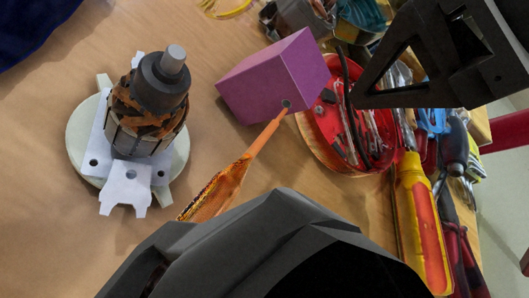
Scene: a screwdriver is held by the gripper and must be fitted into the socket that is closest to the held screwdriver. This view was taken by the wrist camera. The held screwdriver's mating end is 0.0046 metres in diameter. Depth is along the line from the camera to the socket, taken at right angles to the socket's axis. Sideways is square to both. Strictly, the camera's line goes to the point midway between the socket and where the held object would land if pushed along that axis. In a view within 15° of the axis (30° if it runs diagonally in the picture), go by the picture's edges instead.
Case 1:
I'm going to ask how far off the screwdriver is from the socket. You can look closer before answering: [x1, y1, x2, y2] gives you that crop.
[230, 70, 330, 170]
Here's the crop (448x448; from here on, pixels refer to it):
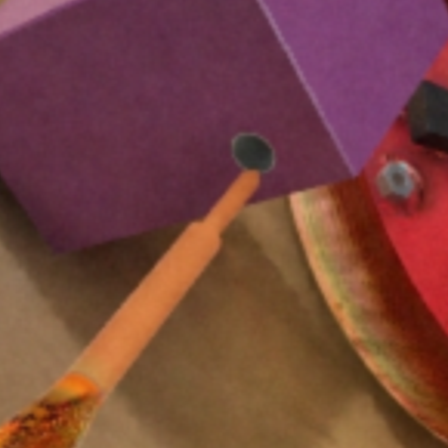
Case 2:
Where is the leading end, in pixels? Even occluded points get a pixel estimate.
(256, 171)
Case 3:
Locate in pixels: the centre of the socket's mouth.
(253, 153)
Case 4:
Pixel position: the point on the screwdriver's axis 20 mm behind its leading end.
(184, 261)
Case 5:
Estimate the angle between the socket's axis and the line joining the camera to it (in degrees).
43
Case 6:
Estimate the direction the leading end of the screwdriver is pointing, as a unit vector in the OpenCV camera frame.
[0.46, -0.61, 0.64]
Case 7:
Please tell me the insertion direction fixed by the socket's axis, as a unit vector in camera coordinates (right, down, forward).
[0.47, -0.64, 0.60]
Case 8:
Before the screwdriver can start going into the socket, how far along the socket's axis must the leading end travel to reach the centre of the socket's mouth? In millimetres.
2.3 mm
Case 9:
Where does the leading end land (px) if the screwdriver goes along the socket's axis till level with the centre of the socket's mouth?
(264, 161)
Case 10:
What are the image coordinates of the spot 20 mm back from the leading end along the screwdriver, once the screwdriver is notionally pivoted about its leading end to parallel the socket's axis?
(182, 268)
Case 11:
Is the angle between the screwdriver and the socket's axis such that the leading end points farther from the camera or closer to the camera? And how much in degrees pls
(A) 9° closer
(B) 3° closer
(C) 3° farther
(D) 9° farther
C
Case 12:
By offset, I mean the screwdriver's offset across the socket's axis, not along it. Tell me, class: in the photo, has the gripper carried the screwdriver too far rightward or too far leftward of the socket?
It has carried it too far rightward.
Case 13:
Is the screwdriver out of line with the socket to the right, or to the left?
right
